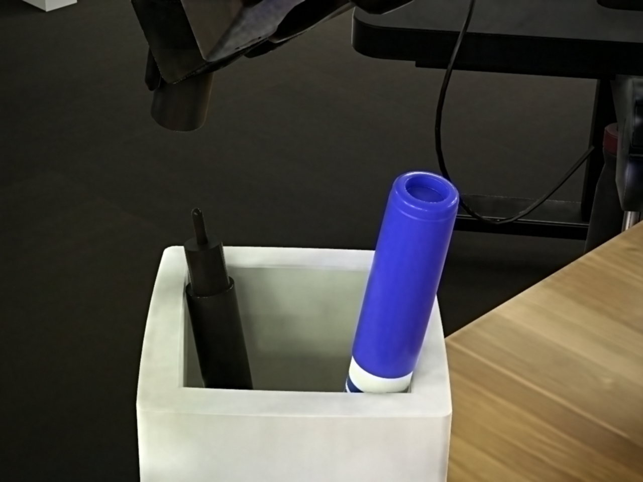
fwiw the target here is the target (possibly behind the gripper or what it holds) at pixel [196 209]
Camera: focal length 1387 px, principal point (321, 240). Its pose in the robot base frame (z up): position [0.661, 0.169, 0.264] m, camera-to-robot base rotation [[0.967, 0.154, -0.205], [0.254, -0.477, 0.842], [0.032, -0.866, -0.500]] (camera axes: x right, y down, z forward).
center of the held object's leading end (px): (177, 116)
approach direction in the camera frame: [-0.03, 0.87, 0.50]
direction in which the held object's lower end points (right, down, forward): [-0.21, 0.76, 0.61]
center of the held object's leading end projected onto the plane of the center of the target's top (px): (179, 212)
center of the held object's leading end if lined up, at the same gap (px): (195, 113)
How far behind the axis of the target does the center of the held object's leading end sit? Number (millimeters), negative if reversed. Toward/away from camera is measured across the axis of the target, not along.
-1.3
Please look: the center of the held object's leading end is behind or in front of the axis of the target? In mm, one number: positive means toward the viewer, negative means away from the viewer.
1.3
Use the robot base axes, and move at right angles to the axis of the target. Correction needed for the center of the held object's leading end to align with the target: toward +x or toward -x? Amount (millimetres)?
+x, 3.3 mm
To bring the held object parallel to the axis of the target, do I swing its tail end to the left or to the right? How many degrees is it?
left, 9 degrees
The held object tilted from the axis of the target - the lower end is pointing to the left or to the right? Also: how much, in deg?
left, 9 degrees
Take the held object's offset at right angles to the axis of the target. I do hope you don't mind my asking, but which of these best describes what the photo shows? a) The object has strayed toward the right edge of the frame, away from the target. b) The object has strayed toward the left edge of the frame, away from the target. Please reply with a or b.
b
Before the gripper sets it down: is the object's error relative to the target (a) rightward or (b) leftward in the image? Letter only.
b
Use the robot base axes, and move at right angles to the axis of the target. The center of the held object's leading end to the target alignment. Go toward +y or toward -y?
+y
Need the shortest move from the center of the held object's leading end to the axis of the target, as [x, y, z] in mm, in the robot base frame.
[3.3, 2.6, 0.0]
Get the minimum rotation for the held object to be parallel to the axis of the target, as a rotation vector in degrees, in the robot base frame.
[-6, -12, 0]
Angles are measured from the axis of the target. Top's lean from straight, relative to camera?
9° toward the camera.
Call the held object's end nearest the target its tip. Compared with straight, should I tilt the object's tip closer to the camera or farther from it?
Closer to the camera.
